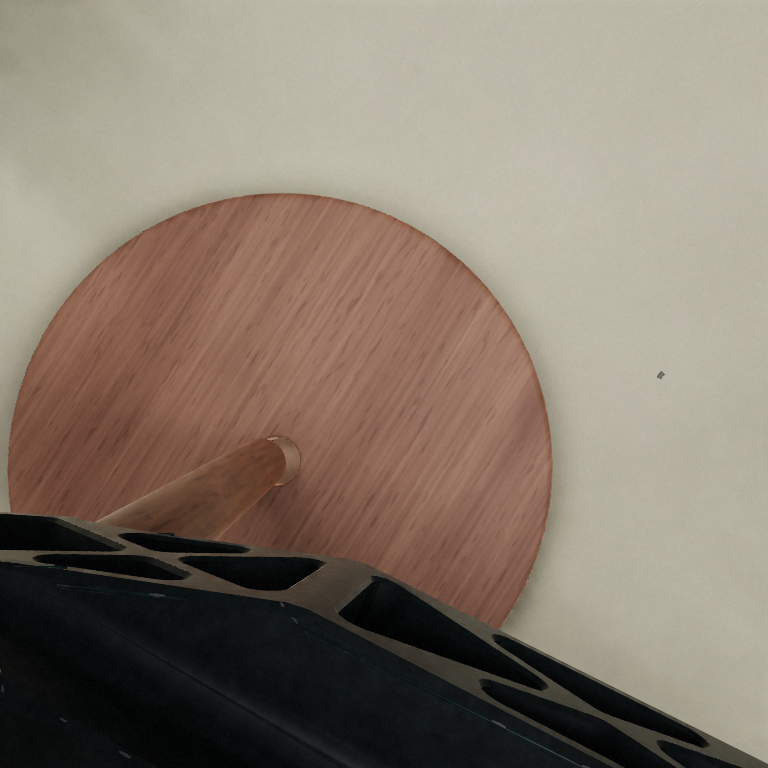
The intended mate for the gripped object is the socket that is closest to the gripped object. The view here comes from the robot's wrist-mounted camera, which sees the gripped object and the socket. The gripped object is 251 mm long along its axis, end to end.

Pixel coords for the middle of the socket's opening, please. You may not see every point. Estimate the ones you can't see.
(275, 461)
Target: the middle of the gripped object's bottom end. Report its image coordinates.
(261, 462)
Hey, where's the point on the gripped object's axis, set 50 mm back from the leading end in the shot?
(213, 498)
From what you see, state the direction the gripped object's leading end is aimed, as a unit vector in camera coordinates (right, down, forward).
[0.03, -0.03, 1.00]
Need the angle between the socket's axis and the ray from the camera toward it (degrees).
10 degrees
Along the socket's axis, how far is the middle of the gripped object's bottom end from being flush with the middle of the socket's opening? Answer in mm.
Can't tell exactly when looking along the axis: probably 2 to 25 mm. A side view would help.
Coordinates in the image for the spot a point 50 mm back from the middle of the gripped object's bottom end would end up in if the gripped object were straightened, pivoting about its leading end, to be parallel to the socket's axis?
(210, 467)
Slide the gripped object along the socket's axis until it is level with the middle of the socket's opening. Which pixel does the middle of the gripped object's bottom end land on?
(275, 461)
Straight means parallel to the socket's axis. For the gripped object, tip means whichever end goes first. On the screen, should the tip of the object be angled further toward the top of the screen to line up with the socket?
No
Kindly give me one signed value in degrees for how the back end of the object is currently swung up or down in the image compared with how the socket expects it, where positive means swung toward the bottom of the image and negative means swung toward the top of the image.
+6°
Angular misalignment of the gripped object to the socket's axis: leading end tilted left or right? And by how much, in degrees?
Left, 1 degree
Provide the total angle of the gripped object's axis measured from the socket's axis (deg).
6 degrees
